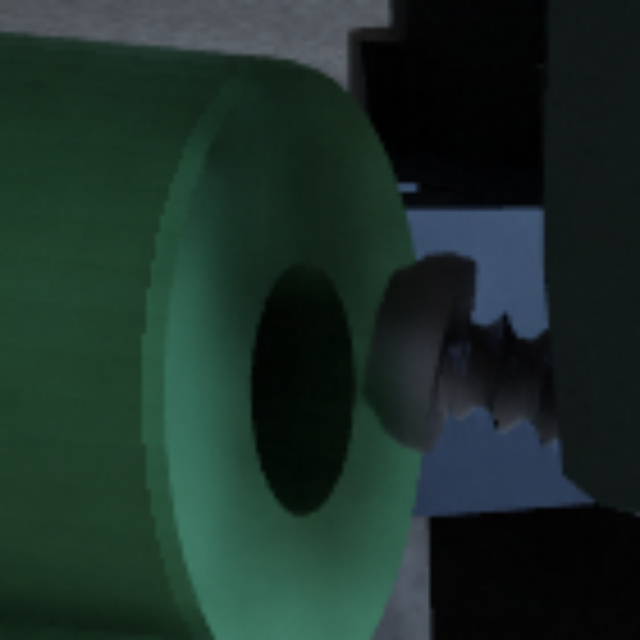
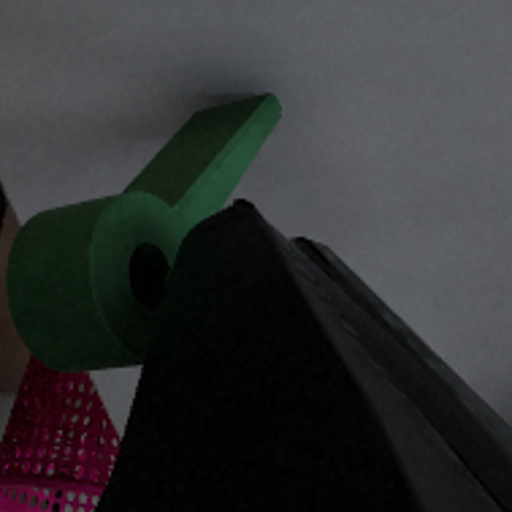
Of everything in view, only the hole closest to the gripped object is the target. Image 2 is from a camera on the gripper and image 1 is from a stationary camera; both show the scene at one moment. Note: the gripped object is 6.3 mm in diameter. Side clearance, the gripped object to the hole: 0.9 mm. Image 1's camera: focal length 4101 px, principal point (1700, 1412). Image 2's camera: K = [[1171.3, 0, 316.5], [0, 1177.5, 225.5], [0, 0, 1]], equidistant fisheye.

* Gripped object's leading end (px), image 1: (379, 336)
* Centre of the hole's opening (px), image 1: (304, 389)
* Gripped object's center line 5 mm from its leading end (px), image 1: (538, 383)
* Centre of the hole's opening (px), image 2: (150, 276)
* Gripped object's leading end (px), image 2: (178, 295)
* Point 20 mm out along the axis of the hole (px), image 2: (295, 252)
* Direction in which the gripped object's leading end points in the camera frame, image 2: [-0.72, 0.44, 0.53]
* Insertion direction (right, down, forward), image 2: [-0.86, 0.15, 0.49]
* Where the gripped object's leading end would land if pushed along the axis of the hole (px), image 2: (156, 299)
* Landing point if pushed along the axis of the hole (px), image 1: (280, 326)

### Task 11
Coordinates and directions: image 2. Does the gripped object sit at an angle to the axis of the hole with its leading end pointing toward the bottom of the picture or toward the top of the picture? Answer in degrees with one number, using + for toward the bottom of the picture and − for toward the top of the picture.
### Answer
17.7

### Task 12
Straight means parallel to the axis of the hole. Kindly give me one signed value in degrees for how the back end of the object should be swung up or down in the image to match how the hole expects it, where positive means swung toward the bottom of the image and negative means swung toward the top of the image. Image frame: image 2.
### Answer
+17.7°

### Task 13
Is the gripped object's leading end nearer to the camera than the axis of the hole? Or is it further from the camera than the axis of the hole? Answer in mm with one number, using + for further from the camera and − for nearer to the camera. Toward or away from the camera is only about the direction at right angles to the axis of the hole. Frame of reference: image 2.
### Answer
0.4

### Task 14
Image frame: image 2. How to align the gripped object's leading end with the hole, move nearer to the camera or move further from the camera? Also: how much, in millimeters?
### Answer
Nearer, 0.4 mm
